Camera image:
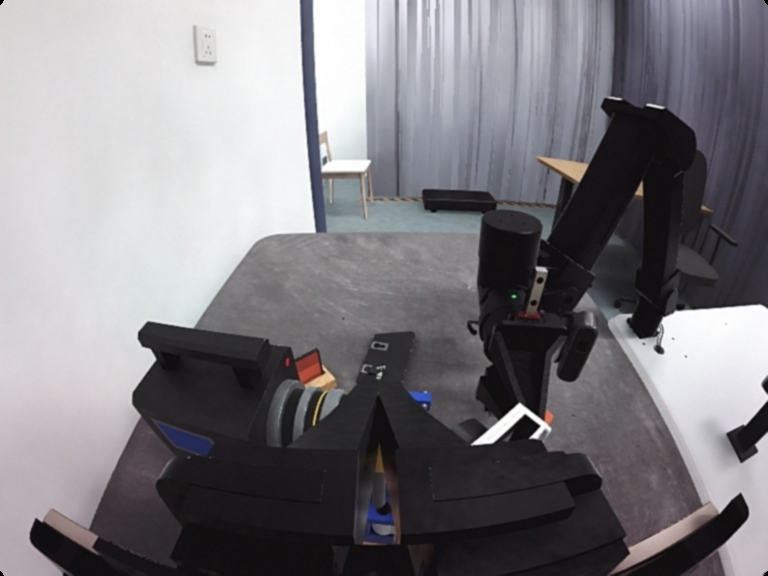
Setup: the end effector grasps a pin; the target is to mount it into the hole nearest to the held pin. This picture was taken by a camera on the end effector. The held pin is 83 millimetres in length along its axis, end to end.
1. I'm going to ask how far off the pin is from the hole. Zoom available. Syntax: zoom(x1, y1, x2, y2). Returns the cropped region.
zoom(310, 460, 410, 560)
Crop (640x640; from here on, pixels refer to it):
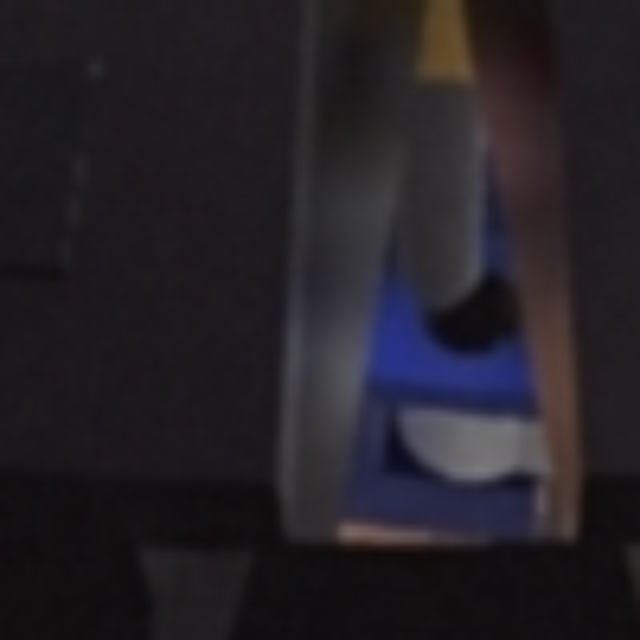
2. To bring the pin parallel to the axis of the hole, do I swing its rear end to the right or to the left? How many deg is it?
1° left
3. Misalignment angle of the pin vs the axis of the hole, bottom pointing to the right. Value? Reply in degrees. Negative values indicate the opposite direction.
-1
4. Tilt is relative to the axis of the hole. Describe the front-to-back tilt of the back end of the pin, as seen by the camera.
Leaning away from the camera
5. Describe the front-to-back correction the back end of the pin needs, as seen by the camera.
Leaning toward the camera
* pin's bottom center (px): (440, 290)
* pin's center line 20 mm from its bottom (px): (438, 193)
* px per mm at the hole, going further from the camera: 9.8
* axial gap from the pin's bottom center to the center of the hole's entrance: 12 mm
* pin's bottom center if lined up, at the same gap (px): (469, 271)
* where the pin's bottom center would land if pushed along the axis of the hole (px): (443, 328)
